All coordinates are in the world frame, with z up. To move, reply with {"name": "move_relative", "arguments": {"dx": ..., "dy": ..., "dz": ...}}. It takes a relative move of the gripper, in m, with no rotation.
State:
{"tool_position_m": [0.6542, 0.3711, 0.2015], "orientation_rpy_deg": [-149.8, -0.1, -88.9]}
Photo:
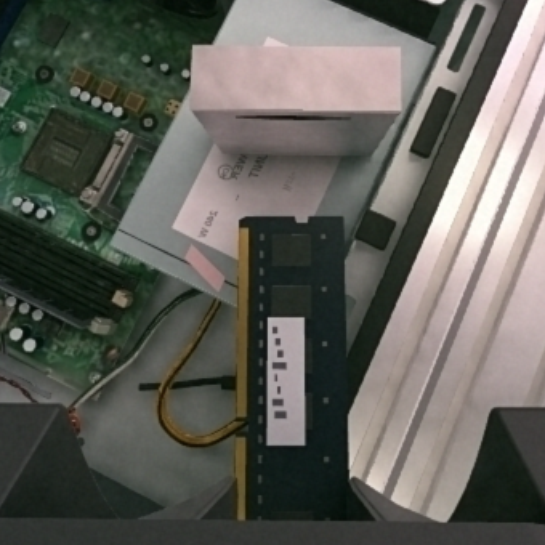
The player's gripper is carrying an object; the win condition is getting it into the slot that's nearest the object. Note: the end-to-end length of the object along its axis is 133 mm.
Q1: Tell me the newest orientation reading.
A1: [-149.8, -0.1, -88.9]

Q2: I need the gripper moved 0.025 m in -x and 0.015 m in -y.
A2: {"name": "move_relative", "arguments": {"dx": -0.0250, "dy": -0.0150, "dz": 0.0000}}
